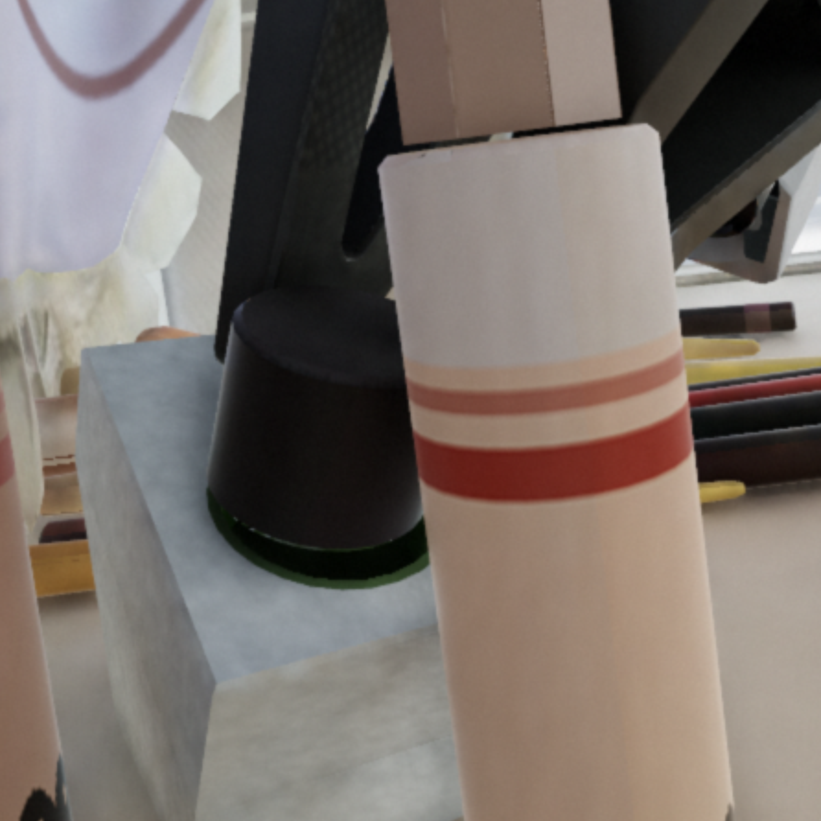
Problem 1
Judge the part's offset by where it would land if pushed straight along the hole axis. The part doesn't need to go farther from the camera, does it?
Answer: Yes, it does.

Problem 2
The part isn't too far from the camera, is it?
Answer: No, it isn't.

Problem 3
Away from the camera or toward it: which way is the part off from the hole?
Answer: toward

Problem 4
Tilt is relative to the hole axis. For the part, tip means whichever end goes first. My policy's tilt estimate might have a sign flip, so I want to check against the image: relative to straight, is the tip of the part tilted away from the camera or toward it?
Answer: The tip is tilted toward the camera.

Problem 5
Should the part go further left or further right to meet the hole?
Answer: right

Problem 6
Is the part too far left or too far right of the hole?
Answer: left
